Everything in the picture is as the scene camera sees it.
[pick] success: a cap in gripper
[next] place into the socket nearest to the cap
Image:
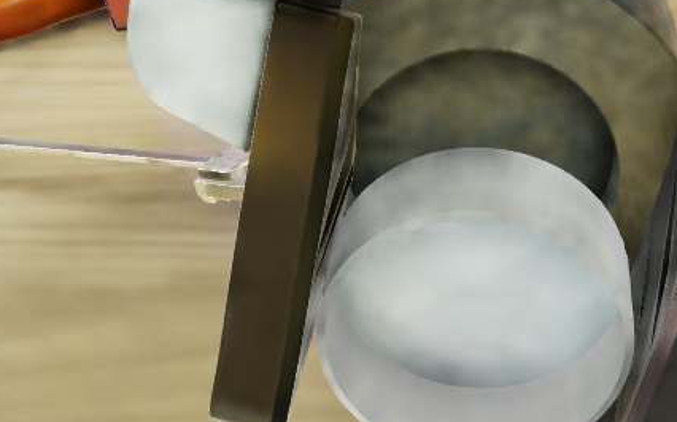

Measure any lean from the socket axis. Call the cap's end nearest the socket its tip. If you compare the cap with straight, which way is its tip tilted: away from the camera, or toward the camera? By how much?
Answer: Toward the camera, 7 degrees
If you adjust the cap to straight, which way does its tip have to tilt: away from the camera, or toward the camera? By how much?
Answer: Away from the camera, 7 degrees
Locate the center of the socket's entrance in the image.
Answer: [479, 179]
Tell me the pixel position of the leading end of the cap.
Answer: [479, 268]
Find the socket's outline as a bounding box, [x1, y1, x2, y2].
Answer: [339, 48, 619, 301]
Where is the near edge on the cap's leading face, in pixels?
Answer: [476, 141]
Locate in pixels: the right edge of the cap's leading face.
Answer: [628, 269]
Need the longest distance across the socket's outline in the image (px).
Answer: 281
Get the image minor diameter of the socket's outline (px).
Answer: 251
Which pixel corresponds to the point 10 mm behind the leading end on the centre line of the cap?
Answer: [475, 334]
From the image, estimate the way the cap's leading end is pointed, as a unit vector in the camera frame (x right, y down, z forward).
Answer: [0.02, -0.55, 0.83]
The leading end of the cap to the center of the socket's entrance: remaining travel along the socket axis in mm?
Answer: 19 mm
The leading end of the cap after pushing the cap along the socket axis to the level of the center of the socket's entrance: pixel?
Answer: [478, 181]
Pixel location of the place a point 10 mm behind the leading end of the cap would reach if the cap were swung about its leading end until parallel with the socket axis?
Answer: [480, 323]
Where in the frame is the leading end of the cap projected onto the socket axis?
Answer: [480, 266]
